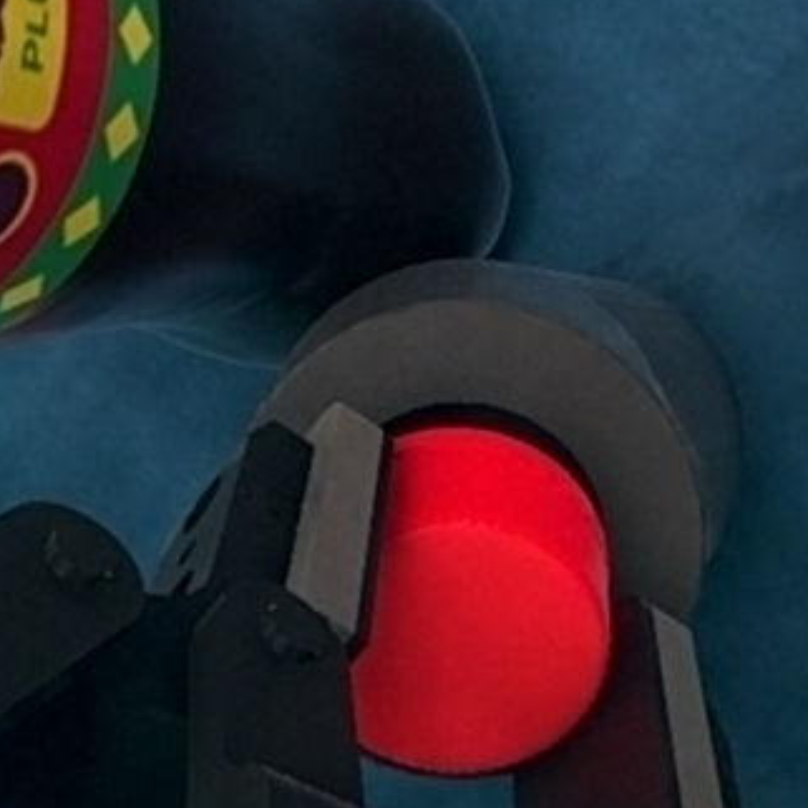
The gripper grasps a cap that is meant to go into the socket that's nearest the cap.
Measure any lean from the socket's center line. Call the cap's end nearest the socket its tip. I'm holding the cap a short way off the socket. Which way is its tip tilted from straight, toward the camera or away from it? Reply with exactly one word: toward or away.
toward
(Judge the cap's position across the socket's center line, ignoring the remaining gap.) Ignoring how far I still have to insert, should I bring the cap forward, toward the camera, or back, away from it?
I should bring it back.
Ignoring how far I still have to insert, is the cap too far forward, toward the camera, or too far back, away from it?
It's too far forward.
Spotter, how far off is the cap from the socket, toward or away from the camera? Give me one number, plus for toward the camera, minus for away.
+2 mm
